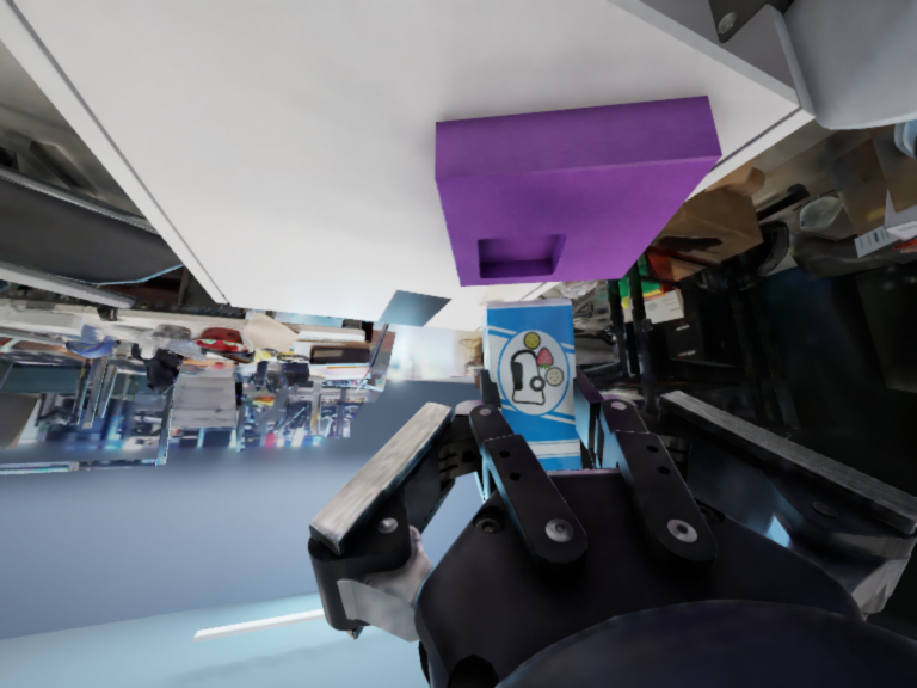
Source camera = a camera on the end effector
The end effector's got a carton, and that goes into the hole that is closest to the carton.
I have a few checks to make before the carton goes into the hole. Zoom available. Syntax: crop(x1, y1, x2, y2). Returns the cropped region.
crop(350, 140, 730, 520)
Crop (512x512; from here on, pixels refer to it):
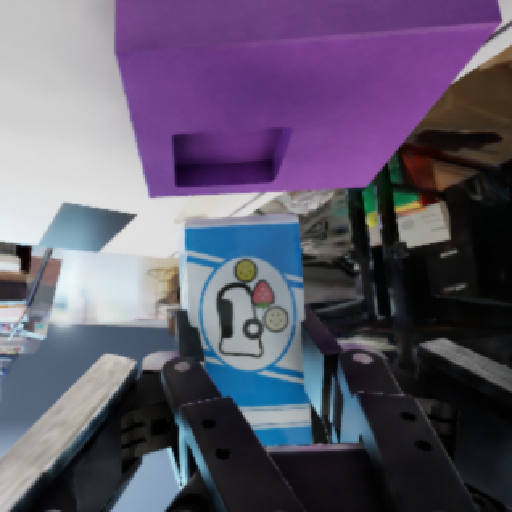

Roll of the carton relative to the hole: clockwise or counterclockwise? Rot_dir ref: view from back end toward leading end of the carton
Clockwise

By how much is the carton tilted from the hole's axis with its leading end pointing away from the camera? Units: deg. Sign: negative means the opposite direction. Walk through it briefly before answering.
If it were straight, the carton would be seen about 69° from end-on
It's seen about 85° from end-on
Its back end leans 85 - 69 = 16° away from the camera, so its leading end points towards the camera
So: -16

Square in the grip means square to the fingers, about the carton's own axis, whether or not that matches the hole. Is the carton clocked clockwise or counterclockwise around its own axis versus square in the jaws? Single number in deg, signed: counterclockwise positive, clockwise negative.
-1

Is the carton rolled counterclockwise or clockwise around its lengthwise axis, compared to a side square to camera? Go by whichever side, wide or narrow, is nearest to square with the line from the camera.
Clockwise
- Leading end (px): (231, 222)
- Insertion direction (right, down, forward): [-0.01, -0.97, 0.25]
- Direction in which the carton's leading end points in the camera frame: [-0.06, -1.00, -0.01]
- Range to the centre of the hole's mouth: 18.5 cm
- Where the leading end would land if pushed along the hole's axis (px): (227, 161)
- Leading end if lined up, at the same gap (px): (231, 221)
